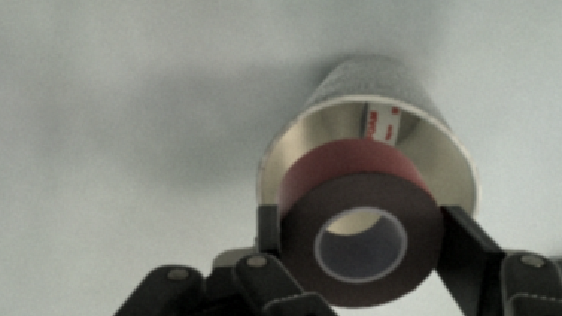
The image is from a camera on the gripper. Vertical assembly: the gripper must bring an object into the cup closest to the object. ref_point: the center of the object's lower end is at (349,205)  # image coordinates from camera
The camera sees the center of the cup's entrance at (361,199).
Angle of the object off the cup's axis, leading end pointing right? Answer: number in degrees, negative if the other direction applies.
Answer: -12
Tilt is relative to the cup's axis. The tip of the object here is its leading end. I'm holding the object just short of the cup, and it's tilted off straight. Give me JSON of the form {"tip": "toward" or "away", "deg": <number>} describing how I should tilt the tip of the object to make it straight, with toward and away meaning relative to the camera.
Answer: {"tip": "away", "deg": 3}
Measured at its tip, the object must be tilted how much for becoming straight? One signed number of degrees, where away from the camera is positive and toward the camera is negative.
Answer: +3°
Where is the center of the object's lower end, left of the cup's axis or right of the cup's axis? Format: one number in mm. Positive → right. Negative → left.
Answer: -4
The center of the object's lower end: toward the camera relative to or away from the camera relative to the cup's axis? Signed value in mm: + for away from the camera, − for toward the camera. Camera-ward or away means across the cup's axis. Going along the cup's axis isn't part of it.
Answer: -10
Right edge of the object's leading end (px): (424,205)
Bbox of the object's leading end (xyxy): [275, 137, 424, 263]
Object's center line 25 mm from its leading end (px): (360,246)
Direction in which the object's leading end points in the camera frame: [0.05, -0.50, 0.86]
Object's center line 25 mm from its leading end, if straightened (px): (344,241)
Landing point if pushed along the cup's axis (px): (353,175)
